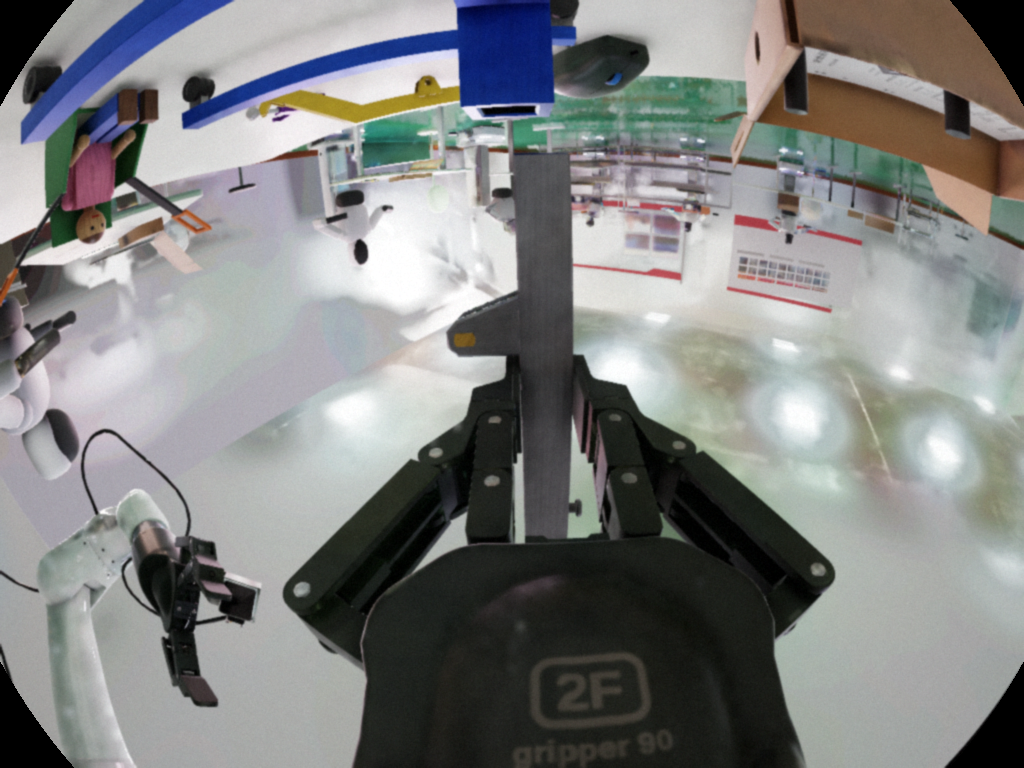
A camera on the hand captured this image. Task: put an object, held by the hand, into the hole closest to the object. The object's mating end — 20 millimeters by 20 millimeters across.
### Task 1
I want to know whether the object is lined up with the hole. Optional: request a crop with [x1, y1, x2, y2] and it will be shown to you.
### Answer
[420, 50, 710, 340]
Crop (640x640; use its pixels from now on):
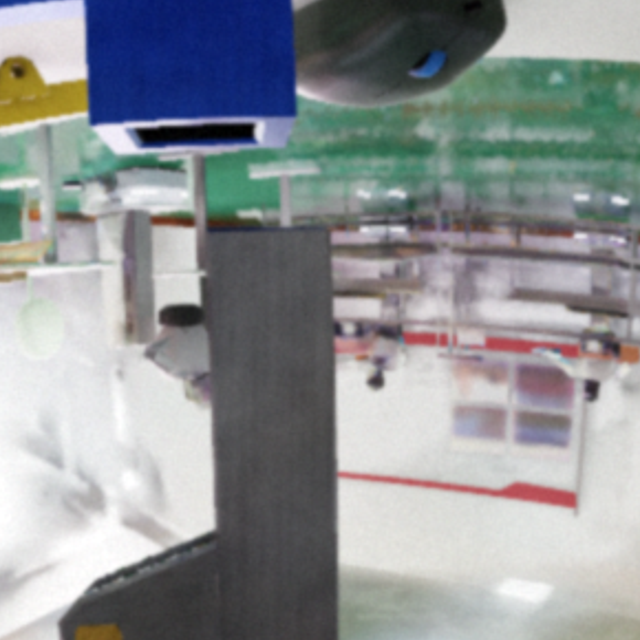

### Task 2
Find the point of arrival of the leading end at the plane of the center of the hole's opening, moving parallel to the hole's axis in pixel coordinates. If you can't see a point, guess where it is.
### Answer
[261, 130]

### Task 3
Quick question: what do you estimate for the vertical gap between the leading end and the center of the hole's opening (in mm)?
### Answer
19.4 mm

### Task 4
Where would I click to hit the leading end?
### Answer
[265, 238]

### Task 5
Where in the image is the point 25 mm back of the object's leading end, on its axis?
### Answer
[270, 380]

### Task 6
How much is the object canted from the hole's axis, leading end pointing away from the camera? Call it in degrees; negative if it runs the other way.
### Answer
8.6

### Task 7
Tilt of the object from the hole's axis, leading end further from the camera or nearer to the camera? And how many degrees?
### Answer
Further, 8.6°

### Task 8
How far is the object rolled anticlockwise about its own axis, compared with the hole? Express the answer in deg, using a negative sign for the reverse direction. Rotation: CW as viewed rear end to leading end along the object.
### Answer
-0.6

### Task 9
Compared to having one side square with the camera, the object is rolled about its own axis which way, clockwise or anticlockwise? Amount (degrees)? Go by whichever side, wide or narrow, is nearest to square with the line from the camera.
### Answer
Clockwise, 2.8°

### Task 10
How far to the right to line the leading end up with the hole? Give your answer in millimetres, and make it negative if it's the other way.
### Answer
-10.9

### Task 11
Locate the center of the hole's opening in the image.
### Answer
[196, 135]

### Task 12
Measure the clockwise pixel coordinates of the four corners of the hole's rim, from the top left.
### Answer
[127, 128], [261, 122], [257, 143], [140, 148]

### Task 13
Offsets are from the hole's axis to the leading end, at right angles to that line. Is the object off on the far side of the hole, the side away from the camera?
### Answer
No
